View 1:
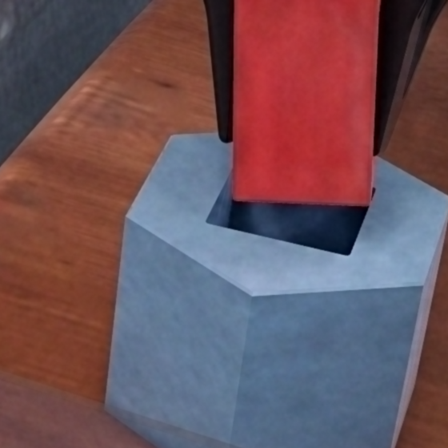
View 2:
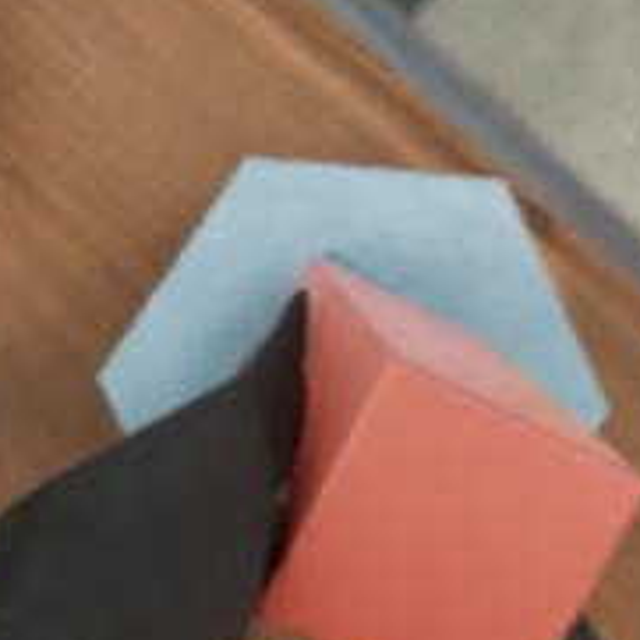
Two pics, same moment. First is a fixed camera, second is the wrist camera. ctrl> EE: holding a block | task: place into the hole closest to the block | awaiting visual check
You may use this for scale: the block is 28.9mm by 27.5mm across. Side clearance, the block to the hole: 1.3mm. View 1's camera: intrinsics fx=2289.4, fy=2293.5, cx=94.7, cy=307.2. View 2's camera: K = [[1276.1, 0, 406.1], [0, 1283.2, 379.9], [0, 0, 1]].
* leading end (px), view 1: (305,180)
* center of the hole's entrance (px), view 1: (292,205)
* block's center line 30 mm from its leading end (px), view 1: (308,46)
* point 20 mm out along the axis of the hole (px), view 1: (304,124)
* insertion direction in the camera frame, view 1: [-0.09, 0.82, 0.56]
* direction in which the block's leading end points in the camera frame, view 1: [0.02, 0.91, 0.42]
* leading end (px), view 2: (357,387)
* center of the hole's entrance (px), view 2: (362,394)
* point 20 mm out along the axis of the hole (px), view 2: (379,406)
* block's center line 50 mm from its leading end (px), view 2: (434,512)
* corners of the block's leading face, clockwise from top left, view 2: (310,251), (493,343), (401,513), (218,431)
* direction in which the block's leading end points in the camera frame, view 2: [-0.19, -0.25, 0.95]
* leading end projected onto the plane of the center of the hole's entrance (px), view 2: (352,383)
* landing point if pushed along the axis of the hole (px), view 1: (300,208)

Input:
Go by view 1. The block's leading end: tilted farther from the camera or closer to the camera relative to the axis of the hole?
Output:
closer

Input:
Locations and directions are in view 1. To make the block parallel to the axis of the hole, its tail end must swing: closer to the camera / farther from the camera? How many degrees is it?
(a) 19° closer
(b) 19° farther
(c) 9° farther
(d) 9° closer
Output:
d

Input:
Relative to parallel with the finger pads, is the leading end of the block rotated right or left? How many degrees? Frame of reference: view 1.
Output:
0°

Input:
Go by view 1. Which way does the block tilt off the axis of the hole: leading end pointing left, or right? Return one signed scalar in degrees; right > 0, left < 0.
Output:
7

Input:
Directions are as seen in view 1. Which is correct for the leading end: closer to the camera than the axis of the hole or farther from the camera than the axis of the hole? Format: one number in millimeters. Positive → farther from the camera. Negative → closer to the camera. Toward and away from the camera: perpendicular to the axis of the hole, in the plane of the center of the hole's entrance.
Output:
-1

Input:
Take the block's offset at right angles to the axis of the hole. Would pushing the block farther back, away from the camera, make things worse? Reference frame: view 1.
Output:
No

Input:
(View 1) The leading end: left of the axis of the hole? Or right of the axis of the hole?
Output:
right

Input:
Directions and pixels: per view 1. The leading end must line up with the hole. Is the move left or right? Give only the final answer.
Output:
left

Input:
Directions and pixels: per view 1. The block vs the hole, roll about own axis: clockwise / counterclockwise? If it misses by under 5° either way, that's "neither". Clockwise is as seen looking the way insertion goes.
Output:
counterclockwise

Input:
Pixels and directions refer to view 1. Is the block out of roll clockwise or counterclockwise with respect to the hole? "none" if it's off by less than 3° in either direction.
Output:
counterclockwise

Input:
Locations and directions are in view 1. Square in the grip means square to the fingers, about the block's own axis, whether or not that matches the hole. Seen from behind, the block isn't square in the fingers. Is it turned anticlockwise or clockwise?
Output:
anticlockwise

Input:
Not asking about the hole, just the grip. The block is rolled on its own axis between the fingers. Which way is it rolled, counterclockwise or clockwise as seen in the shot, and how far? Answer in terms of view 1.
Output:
Counterclockwise, 8°
